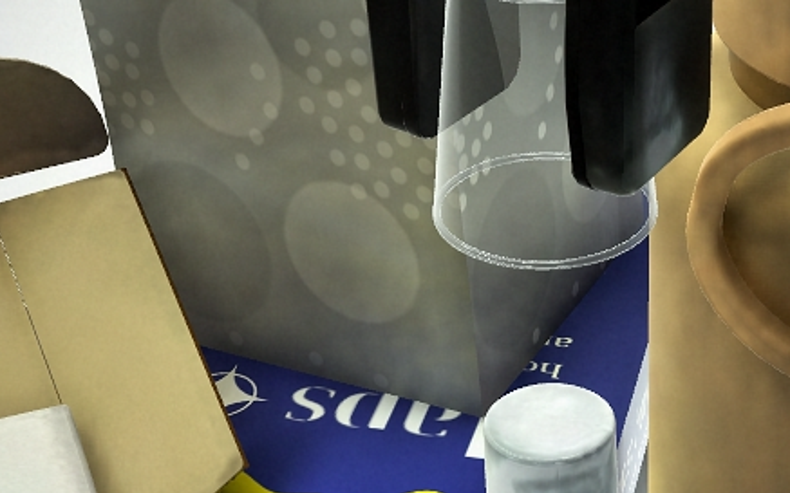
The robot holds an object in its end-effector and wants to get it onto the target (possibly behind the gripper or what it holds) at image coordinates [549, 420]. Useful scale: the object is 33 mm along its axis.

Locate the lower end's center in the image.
(545, 211)
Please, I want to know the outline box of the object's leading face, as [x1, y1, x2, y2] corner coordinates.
[433, 157, 657, 271]
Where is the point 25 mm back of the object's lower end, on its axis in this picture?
(542, 21)
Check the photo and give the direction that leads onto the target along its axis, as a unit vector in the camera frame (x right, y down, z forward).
[0.04, 0.81, 0.58]
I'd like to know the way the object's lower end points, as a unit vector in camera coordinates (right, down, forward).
[0.02, 0.82, 0.57]
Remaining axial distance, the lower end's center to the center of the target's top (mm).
30.4 mm
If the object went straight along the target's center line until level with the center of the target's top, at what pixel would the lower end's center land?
(552, 409)
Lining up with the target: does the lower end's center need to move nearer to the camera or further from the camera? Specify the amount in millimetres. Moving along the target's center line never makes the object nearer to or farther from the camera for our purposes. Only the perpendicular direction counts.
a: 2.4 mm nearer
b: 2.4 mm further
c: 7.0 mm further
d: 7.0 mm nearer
a
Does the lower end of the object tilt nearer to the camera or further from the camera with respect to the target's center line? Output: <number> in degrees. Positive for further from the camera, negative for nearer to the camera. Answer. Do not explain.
0
